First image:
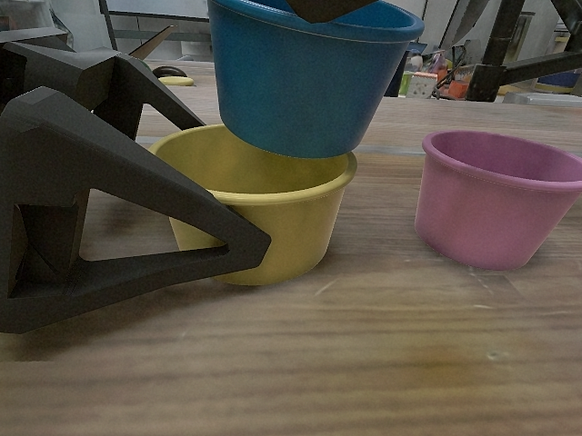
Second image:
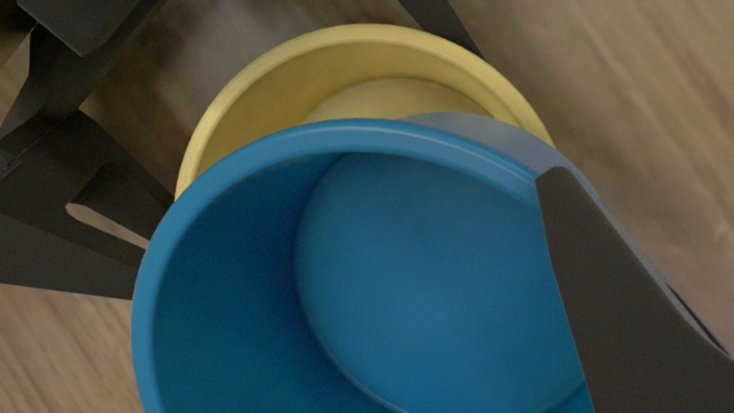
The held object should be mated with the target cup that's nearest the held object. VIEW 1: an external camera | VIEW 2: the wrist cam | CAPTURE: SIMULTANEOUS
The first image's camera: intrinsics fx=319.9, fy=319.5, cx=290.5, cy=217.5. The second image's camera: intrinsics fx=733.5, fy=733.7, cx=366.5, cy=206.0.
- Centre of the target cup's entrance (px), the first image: (254, 150)
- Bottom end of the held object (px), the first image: (292, 119)
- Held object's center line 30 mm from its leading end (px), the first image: (305, 50)
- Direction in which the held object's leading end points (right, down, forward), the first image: [-0.16, 0.72, 0.67]
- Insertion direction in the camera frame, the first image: [-0.06, 0.85, 0.52]
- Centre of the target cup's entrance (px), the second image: (360, 233)
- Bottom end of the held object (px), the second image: (450, 275)
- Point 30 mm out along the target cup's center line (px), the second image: (322, 258)
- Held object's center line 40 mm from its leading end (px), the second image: (393, 377)
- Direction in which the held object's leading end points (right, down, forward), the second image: [0.32, -0.30, 0.90]
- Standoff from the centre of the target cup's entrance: 10.7 mm
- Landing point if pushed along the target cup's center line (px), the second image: (455, 264)
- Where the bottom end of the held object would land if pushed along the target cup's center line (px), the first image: (291, 142)
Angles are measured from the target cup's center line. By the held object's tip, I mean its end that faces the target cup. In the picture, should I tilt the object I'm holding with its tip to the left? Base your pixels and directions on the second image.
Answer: Yes
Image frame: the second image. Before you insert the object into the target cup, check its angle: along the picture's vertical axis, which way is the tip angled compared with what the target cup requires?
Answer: Up
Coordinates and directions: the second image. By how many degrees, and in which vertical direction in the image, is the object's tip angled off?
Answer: 11° up
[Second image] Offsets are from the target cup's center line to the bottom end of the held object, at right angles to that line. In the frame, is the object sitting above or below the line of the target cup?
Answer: Below
